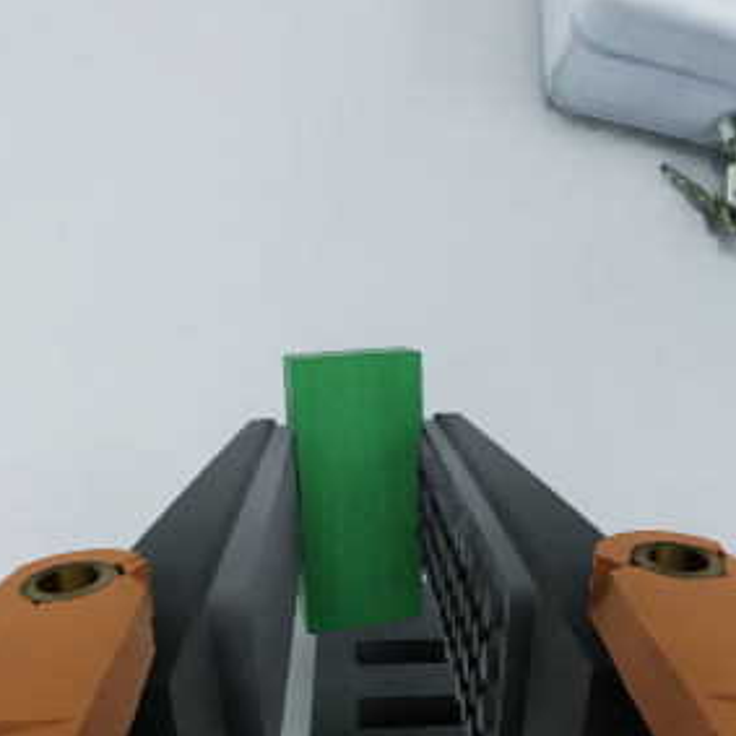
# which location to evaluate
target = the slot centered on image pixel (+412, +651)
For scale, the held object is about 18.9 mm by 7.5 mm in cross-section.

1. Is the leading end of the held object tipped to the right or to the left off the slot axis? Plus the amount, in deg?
0.3° right

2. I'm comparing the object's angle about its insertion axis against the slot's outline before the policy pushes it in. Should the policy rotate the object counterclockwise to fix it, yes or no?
No.

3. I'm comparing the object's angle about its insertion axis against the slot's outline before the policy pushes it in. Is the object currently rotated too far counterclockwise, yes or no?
Yes.

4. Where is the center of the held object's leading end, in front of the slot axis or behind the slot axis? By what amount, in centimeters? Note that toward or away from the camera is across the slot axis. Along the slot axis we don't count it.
0.40 cm in front

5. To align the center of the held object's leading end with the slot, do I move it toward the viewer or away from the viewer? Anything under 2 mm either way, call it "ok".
Away

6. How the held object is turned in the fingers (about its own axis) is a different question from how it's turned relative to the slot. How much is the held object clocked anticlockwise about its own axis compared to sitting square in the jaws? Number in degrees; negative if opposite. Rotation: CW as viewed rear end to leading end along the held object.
14.4

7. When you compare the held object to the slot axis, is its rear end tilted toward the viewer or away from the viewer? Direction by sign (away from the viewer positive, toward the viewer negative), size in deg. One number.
0.4
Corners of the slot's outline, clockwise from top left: [355, 641], [464, 637], [471, 662], [356, 665]
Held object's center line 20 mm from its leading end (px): [357, 499]
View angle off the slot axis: 59.0°
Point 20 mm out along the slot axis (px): [413, 544]

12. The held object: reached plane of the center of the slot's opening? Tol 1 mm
No
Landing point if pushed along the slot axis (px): [361, 663]
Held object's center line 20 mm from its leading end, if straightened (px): [357, 500]
